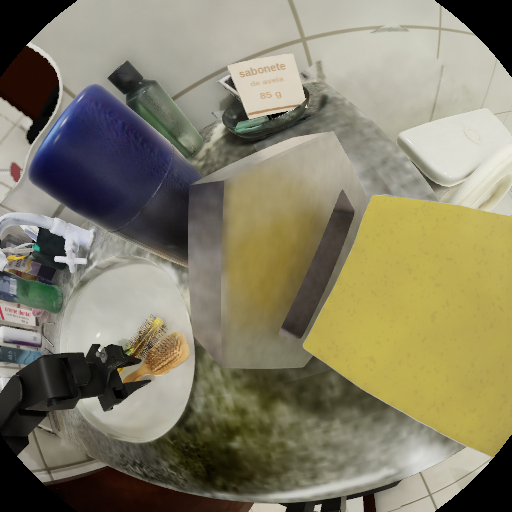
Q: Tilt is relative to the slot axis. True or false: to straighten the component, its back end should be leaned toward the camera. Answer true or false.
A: false
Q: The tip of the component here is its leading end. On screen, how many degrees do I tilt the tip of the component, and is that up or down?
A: 1.6°, down
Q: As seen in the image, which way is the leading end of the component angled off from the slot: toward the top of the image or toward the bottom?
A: top
